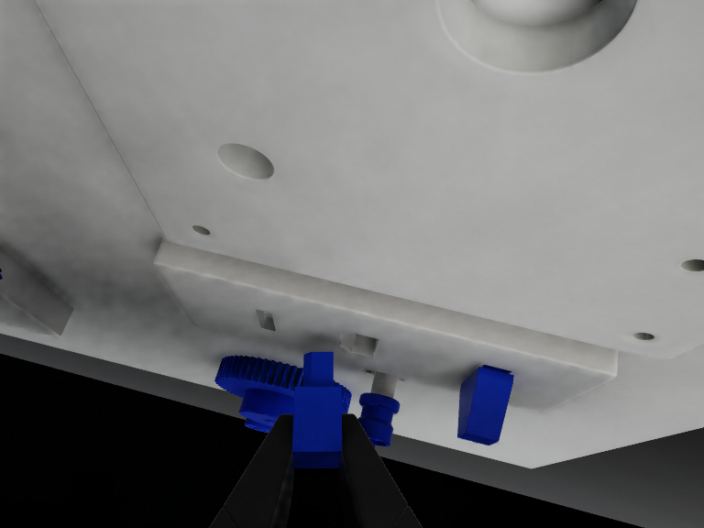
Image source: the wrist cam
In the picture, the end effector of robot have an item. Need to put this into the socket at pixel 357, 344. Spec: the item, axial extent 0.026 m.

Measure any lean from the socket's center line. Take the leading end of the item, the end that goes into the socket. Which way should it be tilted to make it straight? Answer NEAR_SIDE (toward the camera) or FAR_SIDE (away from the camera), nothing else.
NEAR_SIDE
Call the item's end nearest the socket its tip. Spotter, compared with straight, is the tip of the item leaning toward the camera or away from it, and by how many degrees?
Away from the camera, 7°
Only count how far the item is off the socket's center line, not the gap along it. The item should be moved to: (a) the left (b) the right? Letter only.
b
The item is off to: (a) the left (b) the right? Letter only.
a
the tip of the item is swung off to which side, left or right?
left
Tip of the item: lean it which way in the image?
Right
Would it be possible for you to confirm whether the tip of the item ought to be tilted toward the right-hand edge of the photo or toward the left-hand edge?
It ought to be tilted toward the right-hand edge.
